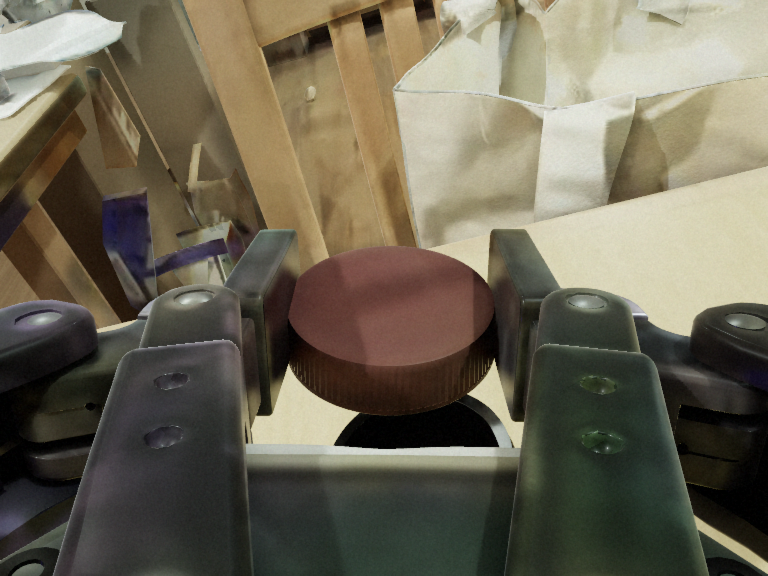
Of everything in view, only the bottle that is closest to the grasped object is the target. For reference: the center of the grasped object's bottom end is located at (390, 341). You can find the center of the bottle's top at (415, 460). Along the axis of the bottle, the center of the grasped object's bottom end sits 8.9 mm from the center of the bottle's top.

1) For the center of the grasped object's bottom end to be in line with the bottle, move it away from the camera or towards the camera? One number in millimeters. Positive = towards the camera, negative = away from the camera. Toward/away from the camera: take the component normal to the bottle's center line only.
22.6

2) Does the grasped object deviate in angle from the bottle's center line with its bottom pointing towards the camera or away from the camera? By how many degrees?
2° towards

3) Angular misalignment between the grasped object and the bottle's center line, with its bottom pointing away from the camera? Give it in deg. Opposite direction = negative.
-2

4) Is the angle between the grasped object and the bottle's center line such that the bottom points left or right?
left

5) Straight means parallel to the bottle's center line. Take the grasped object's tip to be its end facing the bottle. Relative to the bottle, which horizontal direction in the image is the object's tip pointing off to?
Left

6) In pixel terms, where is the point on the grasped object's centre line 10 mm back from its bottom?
(390, 300)

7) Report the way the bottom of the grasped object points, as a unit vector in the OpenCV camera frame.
[0.01, 0.83, 0.56]

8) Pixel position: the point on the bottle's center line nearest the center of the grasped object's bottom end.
(404, 430)

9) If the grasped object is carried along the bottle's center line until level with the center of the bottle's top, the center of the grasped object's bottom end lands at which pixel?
(400, 371)

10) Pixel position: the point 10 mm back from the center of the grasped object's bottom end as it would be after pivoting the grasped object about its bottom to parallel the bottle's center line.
(378, 304)

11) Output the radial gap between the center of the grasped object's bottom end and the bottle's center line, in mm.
22.7
